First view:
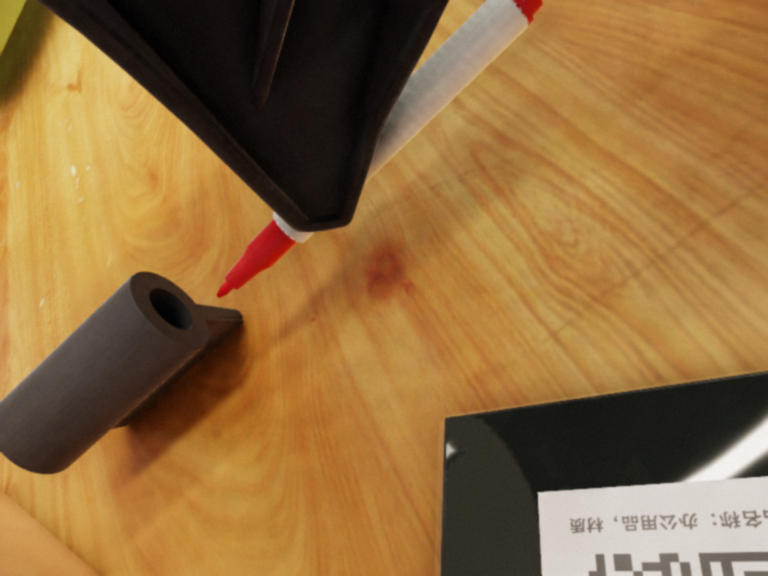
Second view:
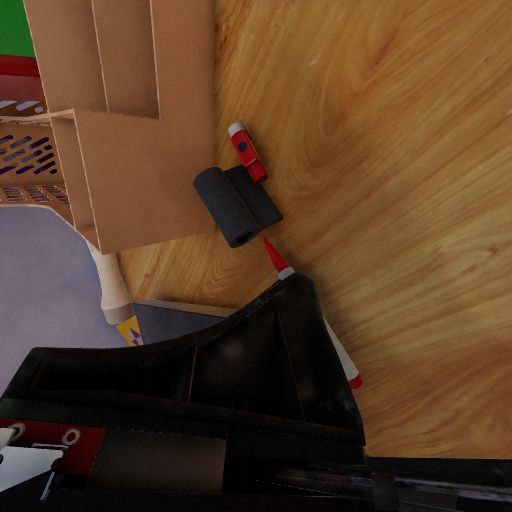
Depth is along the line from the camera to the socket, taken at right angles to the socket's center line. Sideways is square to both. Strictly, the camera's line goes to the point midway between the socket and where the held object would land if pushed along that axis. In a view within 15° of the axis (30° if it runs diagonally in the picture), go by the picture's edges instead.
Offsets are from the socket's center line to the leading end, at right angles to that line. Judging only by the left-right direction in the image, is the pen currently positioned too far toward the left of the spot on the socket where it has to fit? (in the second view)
No
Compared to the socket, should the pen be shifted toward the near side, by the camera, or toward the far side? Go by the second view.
Toward the near side, 3.9 mm.
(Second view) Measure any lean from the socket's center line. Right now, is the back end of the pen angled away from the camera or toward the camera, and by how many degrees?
Toward the camera, 2 degrees
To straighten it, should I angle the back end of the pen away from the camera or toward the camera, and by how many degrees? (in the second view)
Away from the camera, 2 degrees
